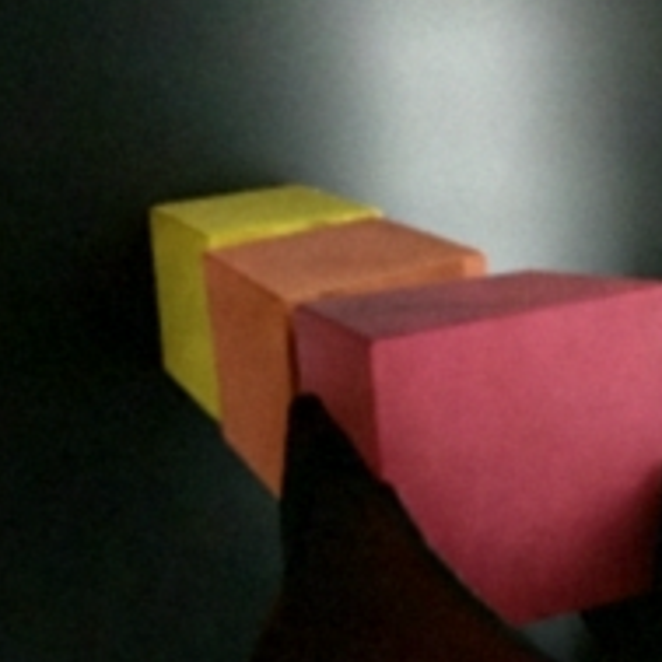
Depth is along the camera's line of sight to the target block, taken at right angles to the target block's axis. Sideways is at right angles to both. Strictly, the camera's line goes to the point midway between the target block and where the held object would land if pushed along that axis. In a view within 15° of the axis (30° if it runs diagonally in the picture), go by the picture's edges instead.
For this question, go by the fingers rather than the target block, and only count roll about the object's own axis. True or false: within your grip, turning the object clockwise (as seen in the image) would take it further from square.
False

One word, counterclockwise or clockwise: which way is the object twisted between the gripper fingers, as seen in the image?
counterclockwise

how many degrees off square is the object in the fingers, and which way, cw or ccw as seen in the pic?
5.4° ccw

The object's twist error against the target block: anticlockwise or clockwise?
The twist error is clockwise.

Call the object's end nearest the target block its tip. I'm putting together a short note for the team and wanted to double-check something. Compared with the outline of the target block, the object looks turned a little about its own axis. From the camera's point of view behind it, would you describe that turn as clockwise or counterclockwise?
Clockwise

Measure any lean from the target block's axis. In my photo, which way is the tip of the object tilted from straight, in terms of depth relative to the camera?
Away from the camera

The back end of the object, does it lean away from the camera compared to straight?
No
